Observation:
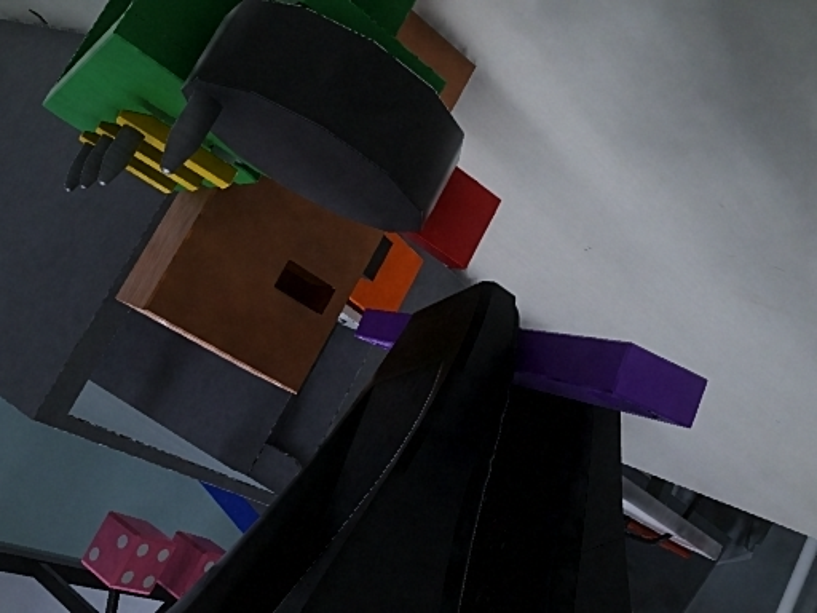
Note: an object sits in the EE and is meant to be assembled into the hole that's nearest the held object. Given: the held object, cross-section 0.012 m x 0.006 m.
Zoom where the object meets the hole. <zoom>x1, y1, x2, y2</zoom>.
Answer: <zoom>210, 210, 460, 460</zoom>
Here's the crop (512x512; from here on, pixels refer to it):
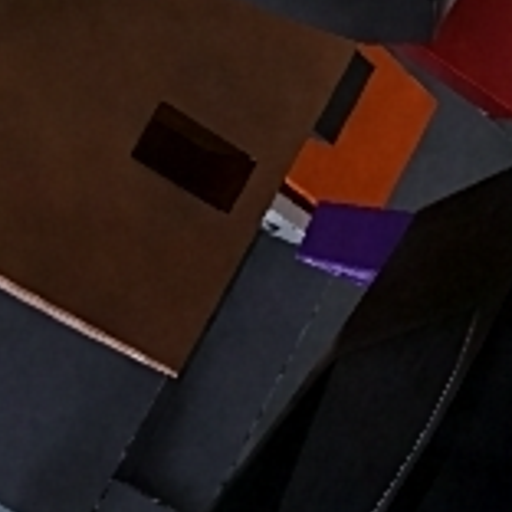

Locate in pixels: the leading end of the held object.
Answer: (358, 250)

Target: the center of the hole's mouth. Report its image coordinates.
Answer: (195, 158)

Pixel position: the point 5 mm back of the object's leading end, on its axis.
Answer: (377, 254)

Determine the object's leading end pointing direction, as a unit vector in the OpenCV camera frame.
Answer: [-0.39, -0.04, 0.92]

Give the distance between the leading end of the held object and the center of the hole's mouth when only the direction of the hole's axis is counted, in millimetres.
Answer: 16 mm

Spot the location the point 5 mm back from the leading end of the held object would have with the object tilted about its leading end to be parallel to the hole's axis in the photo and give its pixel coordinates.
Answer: (383, 257)

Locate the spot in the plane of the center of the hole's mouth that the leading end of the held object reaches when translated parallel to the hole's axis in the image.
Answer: (287, 233)

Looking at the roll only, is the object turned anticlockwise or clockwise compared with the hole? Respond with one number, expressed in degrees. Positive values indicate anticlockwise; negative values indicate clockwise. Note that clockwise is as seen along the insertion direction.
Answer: 7

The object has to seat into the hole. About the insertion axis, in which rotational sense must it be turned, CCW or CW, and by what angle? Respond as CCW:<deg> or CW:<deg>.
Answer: CW:7

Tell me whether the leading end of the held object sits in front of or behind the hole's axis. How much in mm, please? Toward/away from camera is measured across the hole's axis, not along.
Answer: Behind, 12 mm

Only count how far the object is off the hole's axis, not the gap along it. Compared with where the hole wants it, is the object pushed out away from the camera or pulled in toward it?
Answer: Pushed out

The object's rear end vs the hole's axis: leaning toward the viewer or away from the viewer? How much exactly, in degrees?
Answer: Toward, 7°

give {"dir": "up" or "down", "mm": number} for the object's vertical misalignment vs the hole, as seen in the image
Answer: {"dir": "down", "mm": 5}
